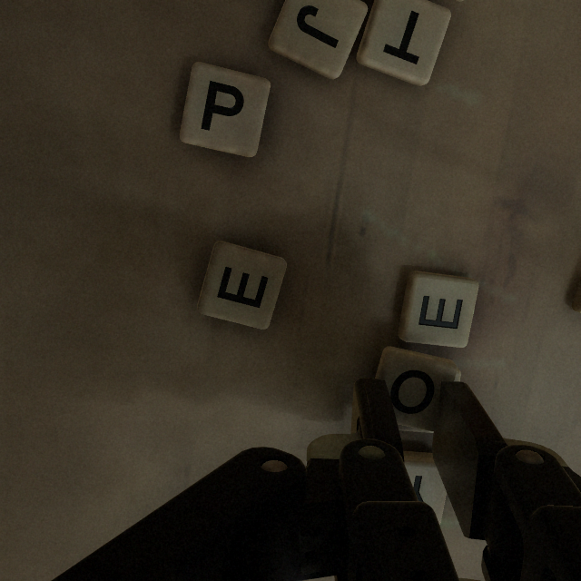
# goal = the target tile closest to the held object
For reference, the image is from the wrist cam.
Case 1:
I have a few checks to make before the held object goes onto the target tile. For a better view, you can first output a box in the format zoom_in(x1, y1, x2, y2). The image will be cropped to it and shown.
zoom_in(300, 300, 510, 510)
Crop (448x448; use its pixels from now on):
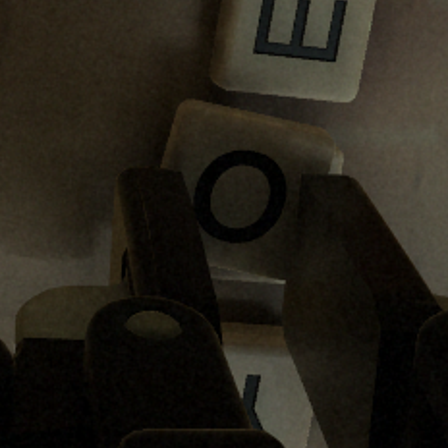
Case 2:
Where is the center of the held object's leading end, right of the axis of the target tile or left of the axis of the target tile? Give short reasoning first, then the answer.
Leading end at [234, 184], target tile at [265, 214]
Gap along the axis ≈ 7.1 mm
Pushed straight on, it lands at [215, 166]
Its miss has a component of 52.2 px left
Scale that way ≈ 7.56 px/mm
Offset = 52.2 / 7.56 = 6.9 mm
So: Left
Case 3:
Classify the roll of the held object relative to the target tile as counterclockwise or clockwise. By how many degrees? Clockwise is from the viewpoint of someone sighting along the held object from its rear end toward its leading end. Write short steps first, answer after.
Across its leading end, its midline runs from [159, 168] to [308, 200]
Matched to the target tile, that would run from [157, 174] to [310, 194]
So it's rolled about 5° clockwise
So: Clockwise, 5°
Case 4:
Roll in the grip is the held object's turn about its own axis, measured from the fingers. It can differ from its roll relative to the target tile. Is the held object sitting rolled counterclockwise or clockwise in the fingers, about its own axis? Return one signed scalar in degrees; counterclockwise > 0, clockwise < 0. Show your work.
Across its leading end, its midline runs from [159, 168] to [308, 200]
Square in the fingers, that would run from [156, 182] to [311, 186]
So it's rolled about 11° clockwise
So: -11
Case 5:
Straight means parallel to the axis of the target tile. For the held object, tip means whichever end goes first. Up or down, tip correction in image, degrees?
Down 4°
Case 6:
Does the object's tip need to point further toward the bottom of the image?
Yes
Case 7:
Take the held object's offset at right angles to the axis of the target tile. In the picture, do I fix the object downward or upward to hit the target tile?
Fix it downward in the picture.
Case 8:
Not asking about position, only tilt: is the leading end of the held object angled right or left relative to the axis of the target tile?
Right
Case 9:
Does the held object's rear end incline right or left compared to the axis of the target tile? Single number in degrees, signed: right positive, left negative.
-7
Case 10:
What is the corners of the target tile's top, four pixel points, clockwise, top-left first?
[207, 135], [349, 149], [322, 290], [182, 279]
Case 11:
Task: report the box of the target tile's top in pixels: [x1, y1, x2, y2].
[182, 135, 349, 290]
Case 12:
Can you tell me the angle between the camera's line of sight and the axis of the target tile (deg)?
29°
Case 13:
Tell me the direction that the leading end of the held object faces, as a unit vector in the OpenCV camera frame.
[-0.04, -0.25, 0.97]
